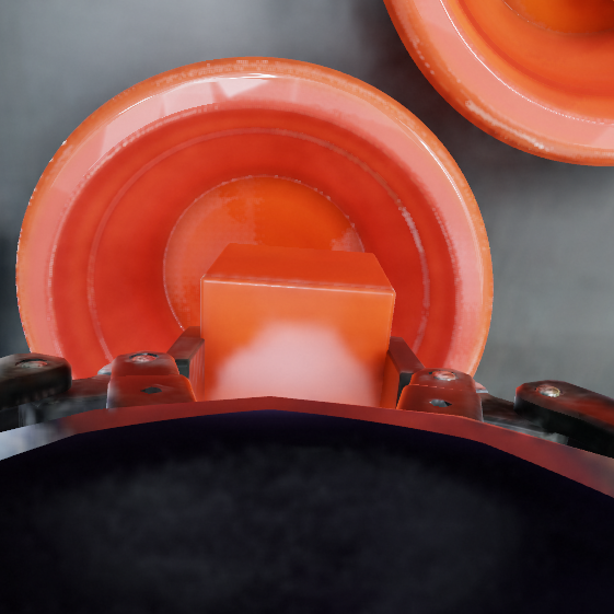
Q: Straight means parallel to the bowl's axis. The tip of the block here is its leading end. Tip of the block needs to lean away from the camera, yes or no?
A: No

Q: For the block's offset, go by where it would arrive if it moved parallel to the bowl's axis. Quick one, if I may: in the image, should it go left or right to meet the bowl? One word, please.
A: left

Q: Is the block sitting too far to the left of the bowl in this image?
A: No

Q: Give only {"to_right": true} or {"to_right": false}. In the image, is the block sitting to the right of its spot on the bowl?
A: {"to_right": true}

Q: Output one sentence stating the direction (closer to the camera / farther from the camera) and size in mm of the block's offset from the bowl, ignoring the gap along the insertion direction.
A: The block is 13 mm closer to the camera.
